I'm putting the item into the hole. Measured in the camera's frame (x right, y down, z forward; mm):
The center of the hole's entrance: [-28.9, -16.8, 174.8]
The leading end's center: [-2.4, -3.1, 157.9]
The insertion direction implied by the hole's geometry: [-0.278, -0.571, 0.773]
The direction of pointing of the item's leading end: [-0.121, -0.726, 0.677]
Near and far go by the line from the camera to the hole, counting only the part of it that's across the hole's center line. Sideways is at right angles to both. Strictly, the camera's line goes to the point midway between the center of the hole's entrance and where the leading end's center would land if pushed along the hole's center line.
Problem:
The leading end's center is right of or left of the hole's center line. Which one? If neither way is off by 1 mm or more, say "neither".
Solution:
right
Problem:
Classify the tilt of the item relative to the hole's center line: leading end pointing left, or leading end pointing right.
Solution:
right
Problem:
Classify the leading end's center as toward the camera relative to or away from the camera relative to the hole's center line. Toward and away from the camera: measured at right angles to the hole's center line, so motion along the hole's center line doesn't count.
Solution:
away
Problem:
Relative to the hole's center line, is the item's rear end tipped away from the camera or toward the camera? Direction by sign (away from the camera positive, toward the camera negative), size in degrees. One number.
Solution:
8
